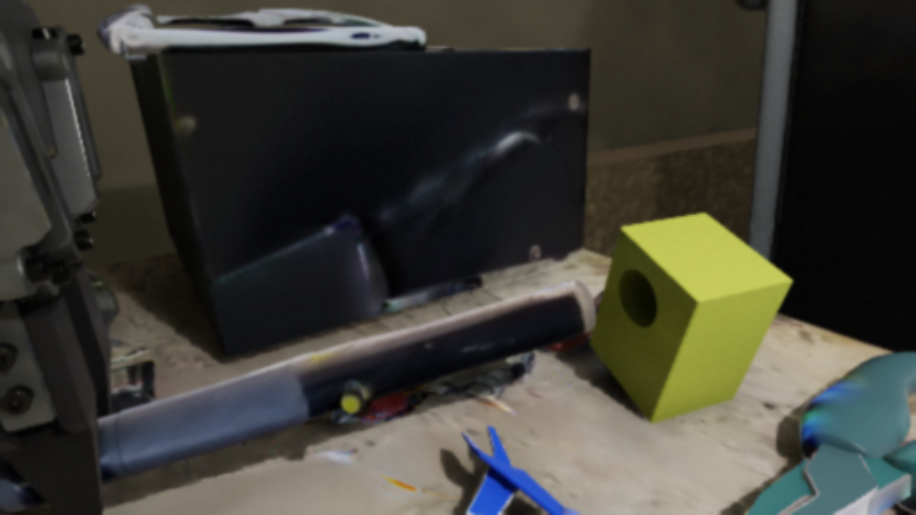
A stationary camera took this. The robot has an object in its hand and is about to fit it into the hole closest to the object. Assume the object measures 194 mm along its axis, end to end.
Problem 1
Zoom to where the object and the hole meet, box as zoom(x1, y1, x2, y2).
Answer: zoom(340, 30, 760, 450)
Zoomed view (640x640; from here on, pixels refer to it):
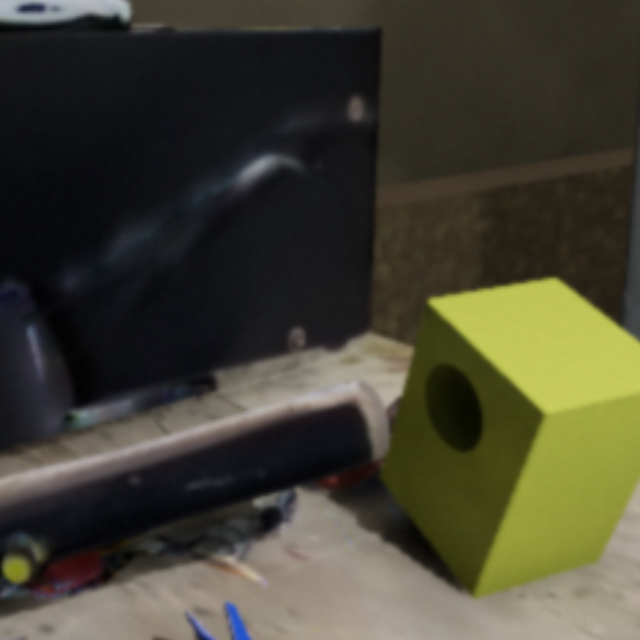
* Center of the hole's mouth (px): [452, 408]
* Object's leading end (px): [369, 419]
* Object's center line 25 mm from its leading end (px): [267, 449]
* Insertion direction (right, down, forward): [0.93, -0.16, 0.33]
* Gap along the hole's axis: 18.9 mm
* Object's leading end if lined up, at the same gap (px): [379, 424]
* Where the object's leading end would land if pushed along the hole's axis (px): [442, 403]
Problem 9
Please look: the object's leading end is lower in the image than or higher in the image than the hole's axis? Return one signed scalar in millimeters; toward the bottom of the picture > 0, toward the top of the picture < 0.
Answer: -1.5
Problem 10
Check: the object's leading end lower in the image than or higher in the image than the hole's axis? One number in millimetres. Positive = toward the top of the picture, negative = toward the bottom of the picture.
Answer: 1.5
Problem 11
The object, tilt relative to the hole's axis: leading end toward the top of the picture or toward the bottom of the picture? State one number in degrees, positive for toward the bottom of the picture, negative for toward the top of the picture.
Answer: -4
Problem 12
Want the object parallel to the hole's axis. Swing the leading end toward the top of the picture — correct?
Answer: No
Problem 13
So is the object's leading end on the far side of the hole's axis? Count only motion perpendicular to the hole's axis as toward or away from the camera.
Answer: Yes
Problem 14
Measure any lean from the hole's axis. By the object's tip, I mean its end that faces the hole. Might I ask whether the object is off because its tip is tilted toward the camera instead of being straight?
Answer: Yes
